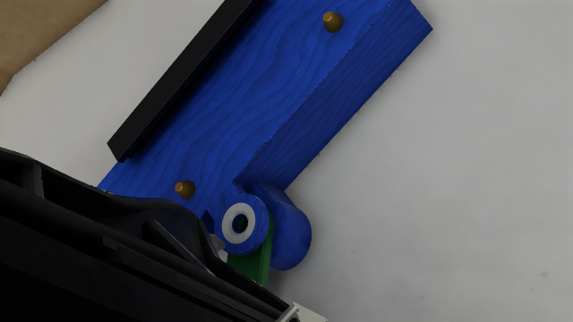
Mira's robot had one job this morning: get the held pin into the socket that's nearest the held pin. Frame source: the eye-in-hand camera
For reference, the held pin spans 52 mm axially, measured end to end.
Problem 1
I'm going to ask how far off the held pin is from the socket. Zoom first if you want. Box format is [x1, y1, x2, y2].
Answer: [190, 192, 320, 322]
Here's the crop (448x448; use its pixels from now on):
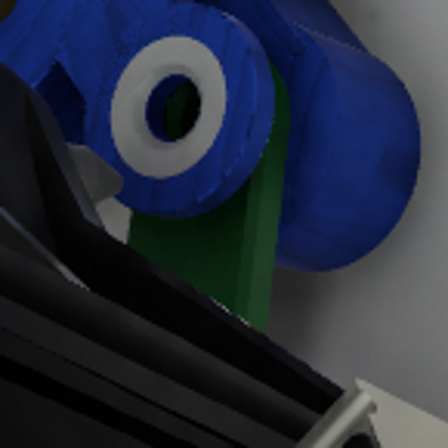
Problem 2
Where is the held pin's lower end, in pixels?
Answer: (114, 183)
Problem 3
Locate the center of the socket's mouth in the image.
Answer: (167, 106)
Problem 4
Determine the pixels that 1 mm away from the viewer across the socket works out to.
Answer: 7.0
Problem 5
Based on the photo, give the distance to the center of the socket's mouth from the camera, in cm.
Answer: 24.4 cm
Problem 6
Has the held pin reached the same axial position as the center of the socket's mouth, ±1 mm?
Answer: no
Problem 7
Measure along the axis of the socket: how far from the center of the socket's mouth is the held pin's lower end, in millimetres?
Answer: 8 mm
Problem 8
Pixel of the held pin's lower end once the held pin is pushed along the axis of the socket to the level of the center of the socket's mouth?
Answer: (157, 195)
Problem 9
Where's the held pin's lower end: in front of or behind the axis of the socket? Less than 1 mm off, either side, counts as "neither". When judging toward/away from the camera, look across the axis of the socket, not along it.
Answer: in front
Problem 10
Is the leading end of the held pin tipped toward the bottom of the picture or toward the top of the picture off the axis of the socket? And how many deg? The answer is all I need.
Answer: up, 5°
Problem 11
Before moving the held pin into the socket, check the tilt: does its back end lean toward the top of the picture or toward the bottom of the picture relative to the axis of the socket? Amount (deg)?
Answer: down, 5°
